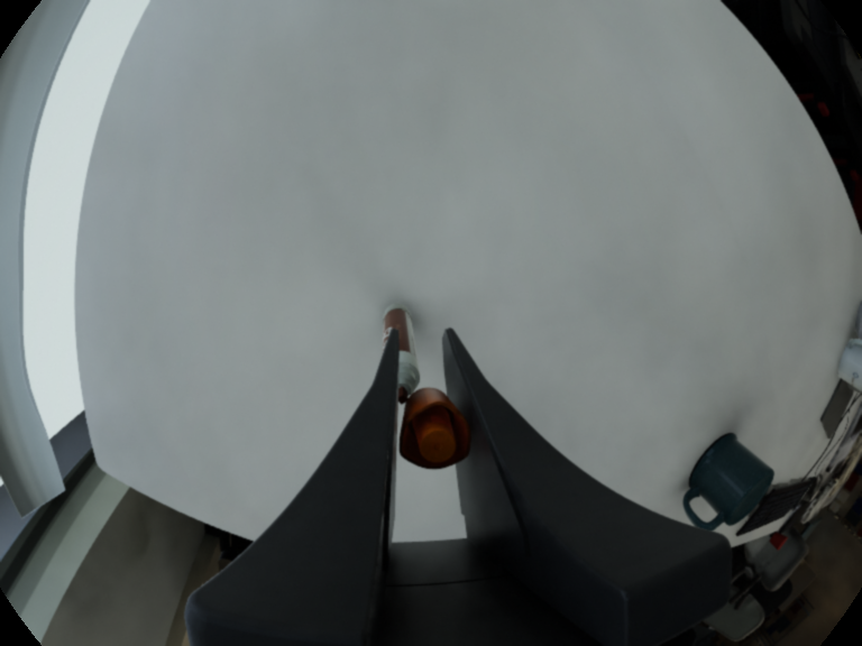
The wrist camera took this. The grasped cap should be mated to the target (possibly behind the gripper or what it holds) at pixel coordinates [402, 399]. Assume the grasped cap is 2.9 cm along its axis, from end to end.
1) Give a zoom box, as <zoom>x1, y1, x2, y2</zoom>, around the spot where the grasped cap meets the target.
<zoom>320, 310, 540, 530</zoom>
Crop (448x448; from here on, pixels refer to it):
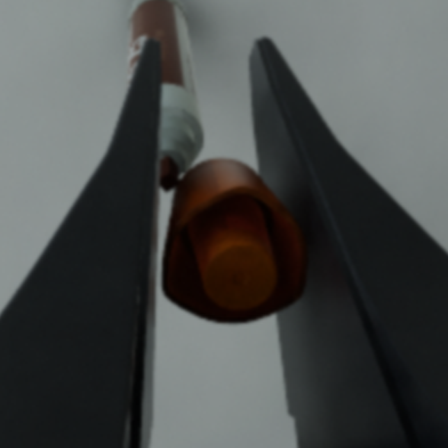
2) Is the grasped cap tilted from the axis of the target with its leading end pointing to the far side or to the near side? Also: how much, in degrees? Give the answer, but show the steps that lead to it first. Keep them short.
Leading end at (220, 202)
20 mm back along its center line: (232, 251)
If it were straight, that would be at (235, 280)
The difference has a component of 27.0 px to the near side
At about 5.74 px/mm, that's 27.0 / 5.74 = 4.7 mm
Its tail end leans asin(4.7 / 20) = 14° that way, so its leading end points to the far side
Answer: Far side, 14°
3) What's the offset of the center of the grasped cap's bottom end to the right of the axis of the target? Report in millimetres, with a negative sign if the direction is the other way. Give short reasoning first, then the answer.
Leading end at (220, 202), target at (168, 183)
Gap along the axis ≈ 24.1 mm
Pushed straight on, it lands at (207, 134)
Its miss has a component of 44.8 px right
Scale that way ≈ 5.2 px/mm
Offset = 44.8 / 5.2 = 8.6 mm
Answer: 8.6
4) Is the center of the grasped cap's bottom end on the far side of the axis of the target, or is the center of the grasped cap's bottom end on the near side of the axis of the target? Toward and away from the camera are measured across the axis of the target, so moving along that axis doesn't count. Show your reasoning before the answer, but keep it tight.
Leading end at (220, 202), target at (168, 183)
Gap along the axis ≈ 24.1 mm
Pushed straight on, it lands at (207, 134)
Its miss has a component of 43.3 px to the near side
Scale that way ≈ 4.5 px/mm
Offset = 43.3 / 4.5 = 9.6 mm
Answer: Near side
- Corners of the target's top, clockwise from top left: (155, 182), (169, 172), (181, 184), (167, 194)
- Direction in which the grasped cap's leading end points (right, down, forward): [-0.09, -0.08, 0.99]
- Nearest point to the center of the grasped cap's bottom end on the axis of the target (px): (173, 256)
